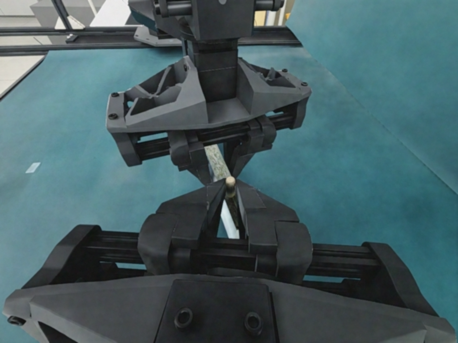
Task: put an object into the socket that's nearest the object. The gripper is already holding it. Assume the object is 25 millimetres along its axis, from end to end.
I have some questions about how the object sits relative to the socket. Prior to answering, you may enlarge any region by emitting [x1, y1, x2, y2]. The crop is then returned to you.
[160, 140, 260, 240]
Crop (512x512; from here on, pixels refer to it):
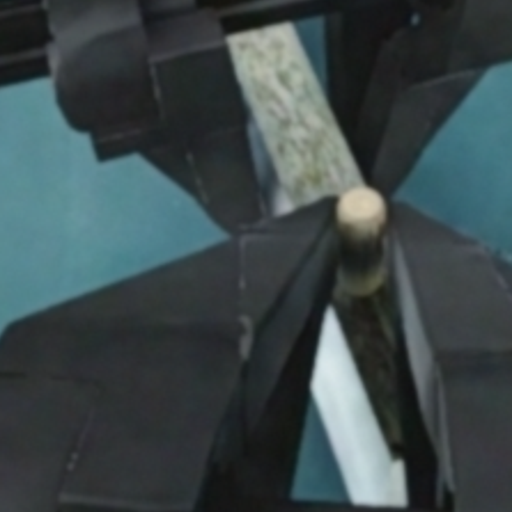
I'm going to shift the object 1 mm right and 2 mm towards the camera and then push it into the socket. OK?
No. That move goes the wrong way. Shift the object 1 mm right and 2 mm away from the camera. Then push it straight in.
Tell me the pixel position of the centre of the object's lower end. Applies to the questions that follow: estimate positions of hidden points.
x=359, y=281
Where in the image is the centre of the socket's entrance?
x=363, y=277
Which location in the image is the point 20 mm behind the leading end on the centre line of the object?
x=361, y=218
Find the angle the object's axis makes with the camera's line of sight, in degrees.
32°
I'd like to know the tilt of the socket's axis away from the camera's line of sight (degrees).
32°
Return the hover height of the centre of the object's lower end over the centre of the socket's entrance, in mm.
2 mm
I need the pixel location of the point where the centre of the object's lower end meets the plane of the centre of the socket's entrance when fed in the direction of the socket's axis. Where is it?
x=359, y=287
